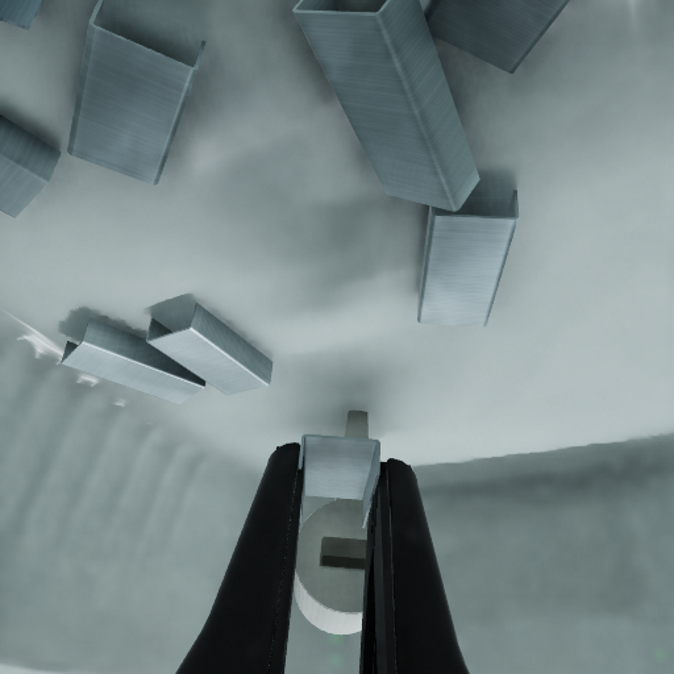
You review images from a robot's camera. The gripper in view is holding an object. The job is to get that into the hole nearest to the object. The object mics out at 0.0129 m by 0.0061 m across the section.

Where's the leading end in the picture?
(332, 510)
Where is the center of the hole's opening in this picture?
(350, 553)
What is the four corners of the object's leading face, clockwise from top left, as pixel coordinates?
(301, 493), (365, 497), (364, 528), (299, 523)
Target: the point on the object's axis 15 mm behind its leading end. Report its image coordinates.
(336, 484)
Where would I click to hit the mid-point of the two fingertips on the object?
(337, 469)
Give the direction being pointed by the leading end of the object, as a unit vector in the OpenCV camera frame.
[-0.05, 0.53, 0.84]
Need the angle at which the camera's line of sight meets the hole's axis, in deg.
14
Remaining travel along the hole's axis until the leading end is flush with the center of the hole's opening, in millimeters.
Can't tell exactly when looking along the axis: about 16 to 33 mm. A side view would settle it.
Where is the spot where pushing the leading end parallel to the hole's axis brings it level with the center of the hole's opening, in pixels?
(327, 542)
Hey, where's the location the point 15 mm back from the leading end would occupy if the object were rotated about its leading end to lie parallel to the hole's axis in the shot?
(337, 484)
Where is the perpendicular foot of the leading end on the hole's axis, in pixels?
(359, 523)
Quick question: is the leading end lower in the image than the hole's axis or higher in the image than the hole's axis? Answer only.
Higher
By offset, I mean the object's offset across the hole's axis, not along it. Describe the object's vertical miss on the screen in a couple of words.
Too far up
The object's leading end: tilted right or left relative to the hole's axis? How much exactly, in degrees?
1° right
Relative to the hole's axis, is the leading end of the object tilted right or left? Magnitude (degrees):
1° right
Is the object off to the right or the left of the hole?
It's off to the left.
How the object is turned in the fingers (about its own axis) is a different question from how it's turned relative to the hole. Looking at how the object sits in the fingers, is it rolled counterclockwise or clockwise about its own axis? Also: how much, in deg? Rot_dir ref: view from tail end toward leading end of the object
0°
